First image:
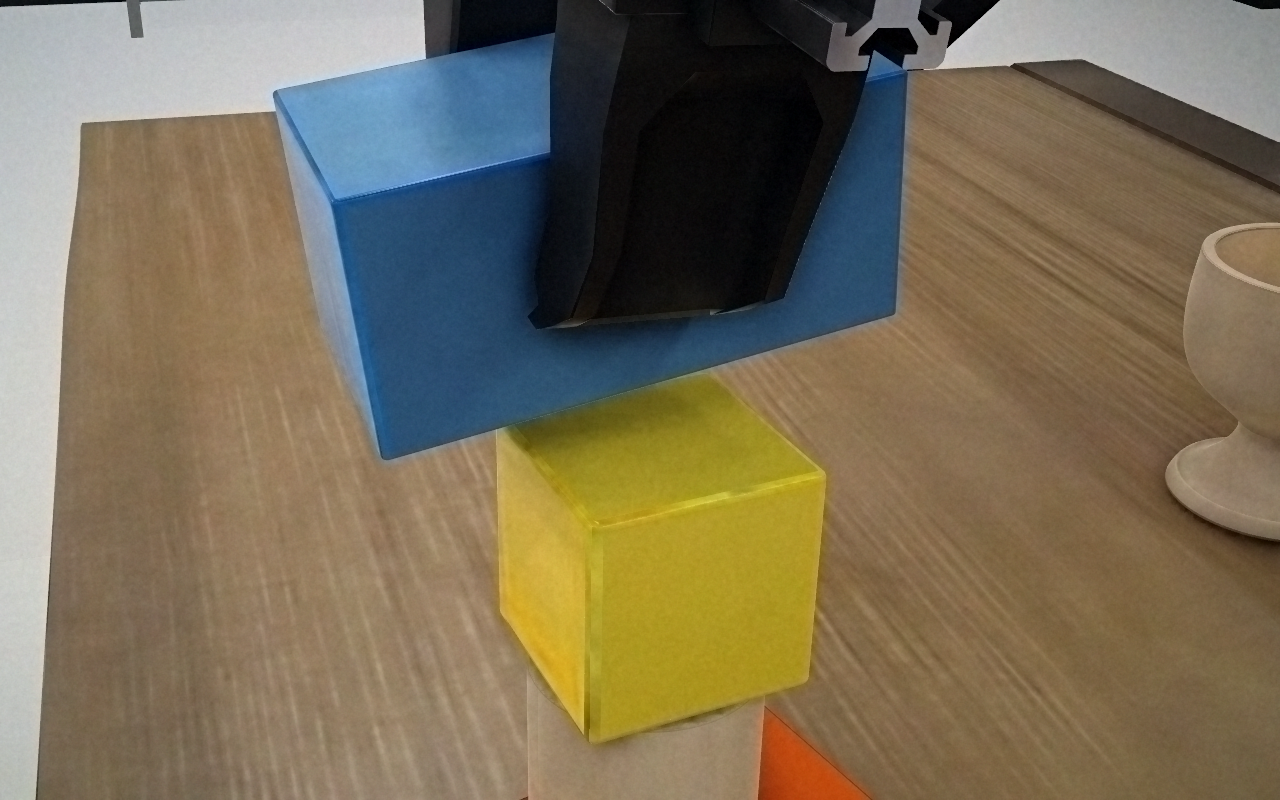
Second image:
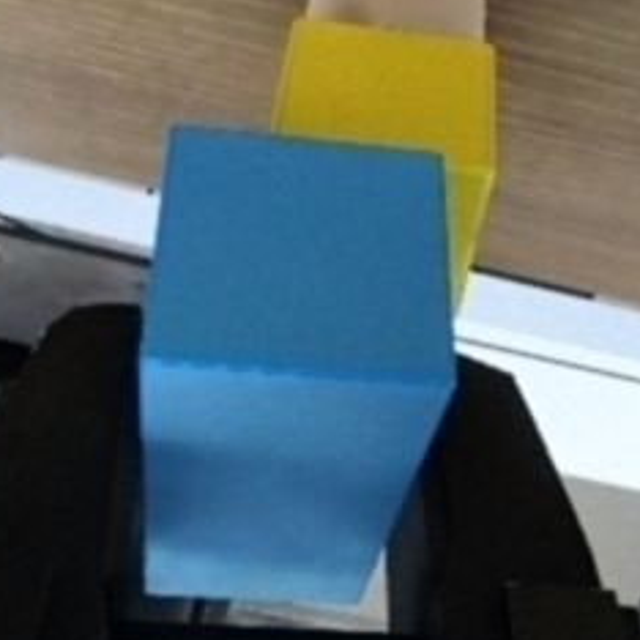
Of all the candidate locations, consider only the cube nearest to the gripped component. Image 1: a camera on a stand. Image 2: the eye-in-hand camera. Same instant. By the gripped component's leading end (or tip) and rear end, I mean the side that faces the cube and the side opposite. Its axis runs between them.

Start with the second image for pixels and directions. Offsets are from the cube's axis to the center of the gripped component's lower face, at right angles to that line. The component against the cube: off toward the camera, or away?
away

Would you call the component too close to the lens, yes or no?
No

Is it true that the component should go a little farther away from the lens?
No

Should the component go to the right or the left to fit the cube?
It should go to the right.

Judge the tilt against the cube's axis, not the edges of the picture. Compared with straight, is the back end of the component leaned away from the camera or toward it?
Away from the camera

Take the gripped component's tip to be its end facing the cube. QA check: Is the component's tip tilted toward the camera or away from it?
The tip is tilted 8° toward the camera.

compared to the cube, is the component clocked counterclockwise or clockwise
clockwise

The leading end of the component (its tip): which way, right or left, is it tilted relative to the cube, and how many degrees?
Left, 6°

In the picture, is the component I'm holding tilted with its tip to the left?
Yes

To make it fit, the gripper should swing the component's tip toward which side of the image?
Right
